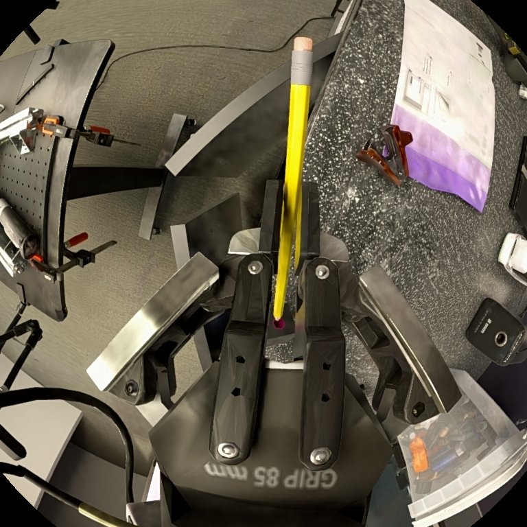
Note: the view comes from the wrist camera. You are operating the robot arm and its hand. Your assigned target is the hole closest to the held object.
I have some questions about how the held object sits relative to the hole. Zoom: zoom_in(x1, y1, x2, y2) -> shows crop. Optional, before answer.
zoom_in(240, 250, 340, 350)
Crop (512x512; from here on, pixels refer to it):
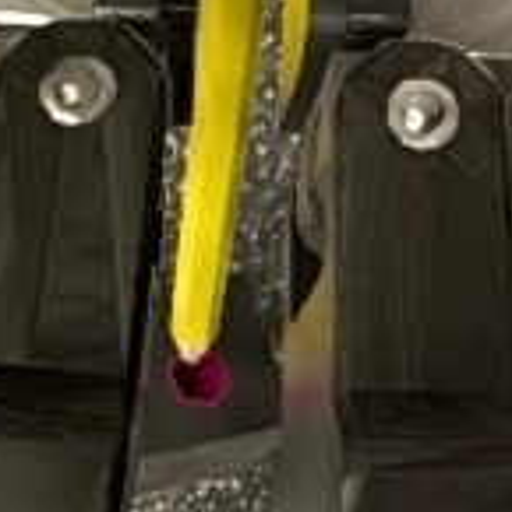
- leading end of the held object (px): (189, 368)
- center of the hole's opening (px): (199, 376)
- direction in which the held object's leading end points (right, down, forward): [-0.02, 0.68, 0.73]
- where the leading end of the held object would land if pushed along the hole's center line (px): (185, 374)
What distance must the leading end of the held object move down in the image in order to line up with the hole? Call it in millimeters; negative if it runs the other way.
0.3
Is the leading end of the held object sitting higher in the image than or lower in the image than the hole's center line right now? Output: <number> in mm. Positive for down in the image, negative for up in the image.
-0.3
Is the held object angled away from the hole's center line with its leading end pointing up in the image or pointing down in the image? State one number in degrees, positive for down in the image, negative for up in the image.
7
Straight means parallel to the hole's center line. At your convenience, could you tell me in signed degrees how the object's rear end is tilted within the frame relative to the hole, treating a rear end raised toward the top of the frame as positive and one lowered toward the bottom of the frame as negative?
+7°
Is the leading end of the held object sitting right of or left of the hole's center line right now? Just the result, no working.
left
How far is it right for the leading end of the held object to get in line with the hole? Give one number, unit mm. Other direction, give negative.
2.4
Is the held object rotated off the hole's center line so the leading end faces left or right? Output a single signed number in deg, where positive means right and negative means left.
12
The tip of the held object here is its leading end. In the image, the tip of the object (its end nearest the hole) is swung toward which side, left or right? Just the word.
right
